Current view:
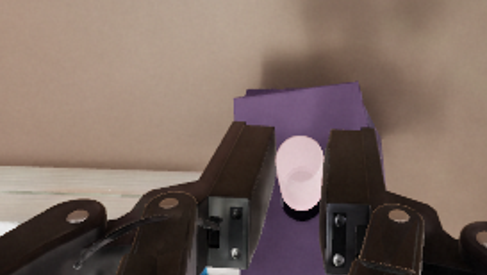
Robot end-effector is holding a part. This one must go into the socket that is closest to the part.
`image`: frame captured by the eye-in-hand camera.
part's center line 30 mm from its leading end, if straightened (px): (300, 160)

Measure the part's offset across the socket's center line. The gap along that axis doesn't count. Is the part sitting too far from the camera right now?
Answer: Yes

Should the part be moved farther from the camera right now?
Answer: No
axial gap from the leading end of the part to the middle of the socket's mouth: 2.3 mm
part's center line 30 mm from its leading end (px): (299, 161)
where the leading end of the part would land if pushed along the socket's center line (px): (301, 189)
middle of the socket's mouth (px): (302, 196)
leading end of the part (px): (301, 187)

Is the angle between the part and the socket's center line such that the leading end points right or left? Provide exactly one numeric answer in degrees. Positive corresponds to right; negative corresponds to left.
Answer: 0

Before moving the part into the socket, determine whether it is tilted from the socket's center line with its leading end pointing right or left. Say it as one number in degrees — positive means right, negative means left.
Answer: 0
